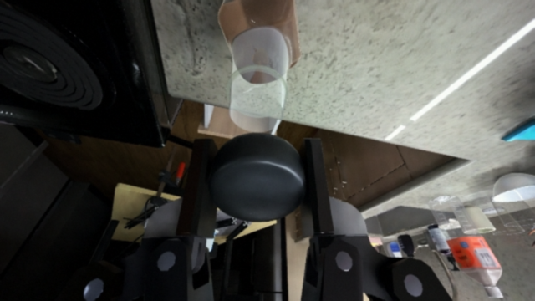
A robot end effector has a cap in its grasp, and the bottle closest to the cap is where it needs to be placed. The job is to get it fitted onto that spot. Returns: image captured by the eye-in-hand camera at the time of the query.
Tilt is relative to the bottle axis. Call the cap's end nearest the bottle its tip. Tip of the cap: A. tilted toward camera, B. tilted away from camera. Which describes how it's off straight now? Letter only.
B
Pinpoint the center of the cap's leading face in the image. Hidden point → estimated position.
(258, 168)
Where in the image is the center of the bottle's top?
(256, 115)
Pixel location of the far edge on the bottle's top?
(255, 133)
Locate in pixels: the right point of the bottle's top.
(283, 117)
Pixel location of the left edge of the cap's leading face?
(214, 166)
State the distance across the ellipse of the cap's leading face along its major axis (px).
87 px
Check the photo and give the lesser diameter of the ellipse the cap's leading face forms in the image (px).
65 px
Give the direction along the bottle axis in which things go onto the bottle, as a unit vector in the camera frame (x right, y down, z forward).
[0.02, -0.81, 0.59]
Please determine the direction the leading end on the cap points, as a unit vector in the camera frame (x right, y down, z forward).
[-0.01, -0.60, 0.80]
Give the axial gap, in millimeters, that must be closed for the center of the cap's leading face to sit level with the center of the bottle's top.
35.0 mm
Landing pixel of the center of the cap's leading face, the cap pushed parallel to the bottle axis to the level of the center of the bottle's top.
(261, 115)
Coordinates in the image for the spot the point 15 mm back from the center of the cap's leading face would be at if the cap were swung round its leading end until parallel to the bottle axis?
(256, 200)
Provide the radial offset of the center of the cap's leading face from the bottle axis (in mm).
2.9 mm
